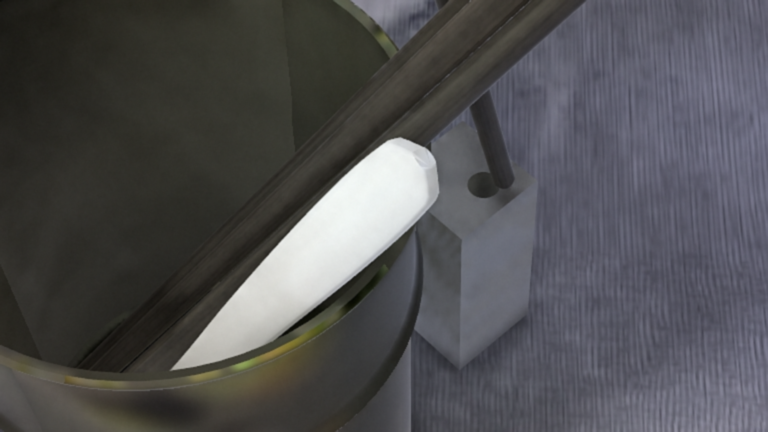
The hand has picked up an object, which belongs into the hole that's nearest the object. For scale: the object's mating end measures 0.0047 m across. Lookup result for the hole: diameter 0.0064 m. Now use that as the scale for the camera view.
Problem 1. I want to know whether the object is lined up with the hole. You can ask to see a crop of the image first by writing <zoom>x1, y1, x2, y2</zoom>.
<zoom>420, 90, 550, 220</zoom>
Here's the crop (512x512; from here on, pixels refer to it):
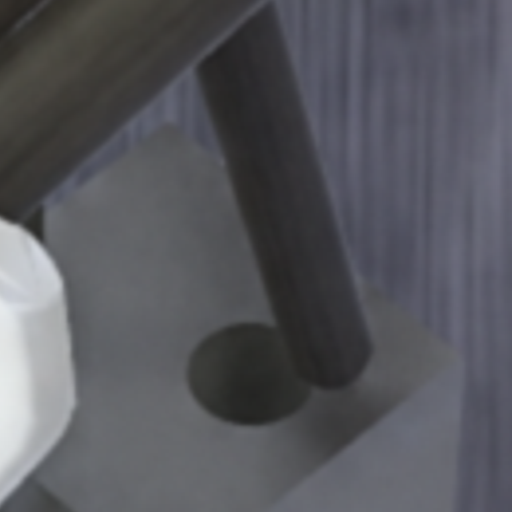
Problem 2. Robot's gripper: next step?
Tilt the object's rear end 11.7° to the right, pivoting on its bottom. Move the object 4.2 mm to the left. Then slide it straight in.
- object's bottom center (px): x=335, y=366
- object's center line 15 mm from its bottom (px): x=280, y=186
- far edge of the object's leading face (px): x=336, y=329
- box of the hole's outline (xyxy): [186, 323, 314, 425]
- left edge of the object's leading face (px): x=291, y=369
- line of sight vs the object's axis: 37.0°
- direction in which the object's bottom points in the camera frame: [0.23, 0.56, 0.79]
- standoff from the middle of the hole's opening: 1.0 mm
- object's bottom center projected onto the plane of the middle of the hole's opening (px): x=334, y=378
